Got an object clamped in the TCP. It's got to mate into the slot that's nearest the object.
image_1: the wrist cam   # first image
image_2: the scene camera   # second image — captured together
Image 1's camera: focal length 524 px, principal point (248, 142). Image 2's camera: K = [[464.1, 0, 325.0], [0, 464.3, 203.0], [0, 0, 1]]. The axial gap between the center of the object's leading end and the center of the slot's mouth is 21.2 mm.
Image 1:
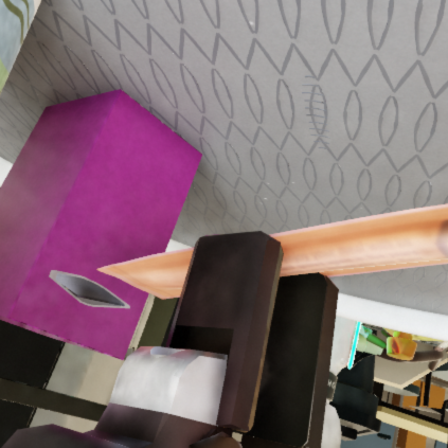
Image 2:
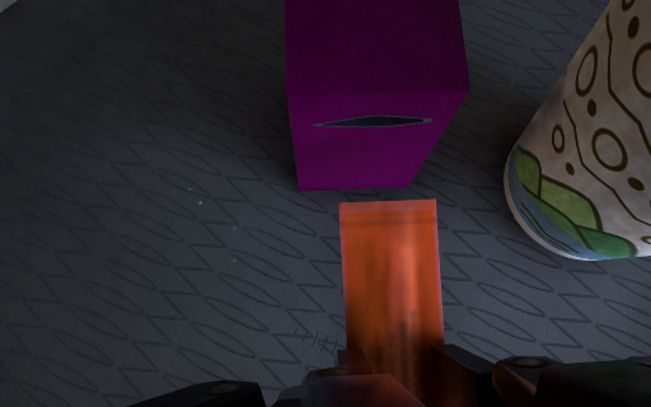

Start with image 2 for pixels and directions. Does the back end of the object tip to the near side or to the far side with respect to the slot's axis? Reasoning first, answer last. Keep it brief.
If it were straight, the object would be seen about 75° from end-on
It's seen about 86° from end-on
Its back end leans 86 - 75 = 11° to the far side, so its leading end points to the near side
Answer: Far side

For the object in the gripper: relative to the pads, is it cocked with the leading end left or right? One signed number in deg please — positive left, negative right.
0

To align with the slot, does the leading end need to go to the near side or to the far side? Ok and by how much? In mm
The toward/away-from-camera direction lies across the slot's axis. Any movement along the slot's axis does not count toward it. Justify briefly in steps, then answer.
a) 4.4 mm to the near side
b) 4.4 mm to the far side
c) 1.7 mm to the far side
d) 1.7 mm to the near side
Image 2: leading end at (387, 200), slot at (372, 121)
Image 1: leading end at (130, 284), slot at (91, 293)
Let g be the gap along the axis, d the offset away from image 2's camera, and s the offset to the right in image 2
s ≈ 2.3 mm
In image 2 it looks 21.2 mm out along the axis: 0.91 g + 0.41 d = 21.2
In image 1 it looks -4.5 mm across the axis (down is positive): -1.0 d - 0.03 s = -4.5
Solving: g = 21.3 mm, d = 4.4 mm
Answer: a

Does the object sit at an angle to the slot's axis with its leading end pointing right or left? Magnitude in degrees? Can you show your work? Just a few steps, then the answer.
Leading end at (387, 200)
30 mm back along its center line: (393, 314)
If it were straight, that would be at (396, 315)
The difference has a component of 3.1 px left
At about 3.92 px/mm, that's 3.1 / 3.92 = 0.8 mm
Its back end leans asin(0.8 / 30) = 2° that way, so its leading end points right
Answer: Right, 2°

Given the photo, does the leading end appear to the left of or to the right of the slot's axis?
Right

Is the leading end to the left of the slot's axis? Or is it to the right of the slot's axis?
Right

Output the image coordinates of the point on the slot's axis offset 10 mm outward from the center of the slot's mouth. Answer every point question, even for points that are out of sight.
(375, 156)

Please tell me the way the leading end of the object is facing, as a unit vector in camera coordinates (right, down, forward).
[-0.05, -1.00, 0.06]

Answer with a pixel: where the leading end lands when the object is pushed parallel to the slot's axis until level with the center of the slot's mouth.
(381, 127)

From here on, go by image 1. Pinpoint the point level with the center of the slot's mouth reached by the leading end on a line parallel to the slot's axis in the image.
(89, 277)
